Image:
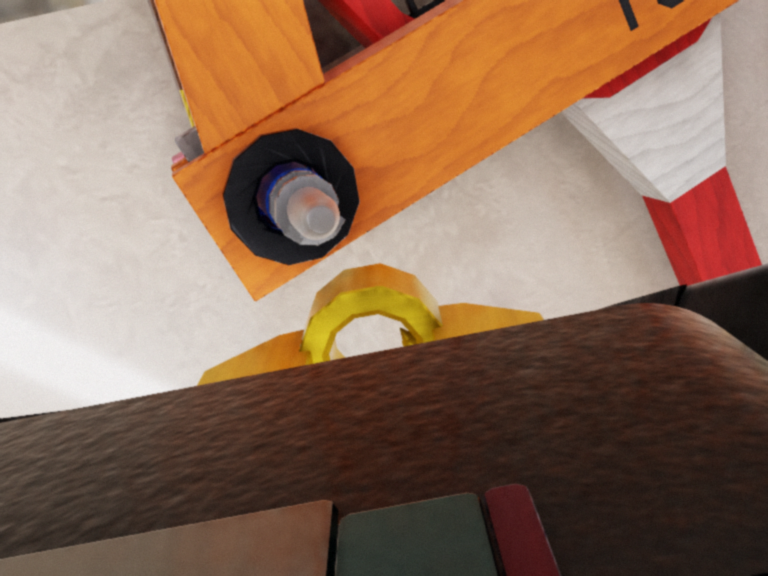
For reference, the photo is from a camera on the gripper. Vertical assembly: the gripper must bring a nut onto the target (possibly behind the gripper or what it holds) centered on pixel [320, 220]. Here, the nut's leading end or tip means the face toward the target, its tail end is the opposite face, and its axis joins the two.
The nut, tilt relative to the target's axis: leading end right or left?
right

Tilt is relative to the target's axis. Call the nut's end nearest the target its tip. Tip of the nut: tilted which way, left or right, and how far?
16° to the right

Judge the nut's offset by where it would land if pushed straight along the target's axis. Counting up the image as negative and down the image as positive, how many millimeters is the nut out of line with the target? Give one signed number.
+17 mm

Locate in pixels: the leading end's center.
(374, 329)

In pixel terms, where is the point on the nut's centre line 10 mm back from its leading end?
(374, 350)

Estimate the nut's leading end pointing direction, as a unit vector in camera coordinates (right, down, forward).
[-0.01, -0.27, 0.96]

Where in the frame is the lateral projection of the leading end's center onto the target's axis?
(332, 229)

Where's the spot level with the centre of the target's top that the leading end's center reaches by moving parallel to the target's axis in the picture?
(361, 314)

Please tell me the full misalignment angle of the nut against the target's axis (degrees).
16°
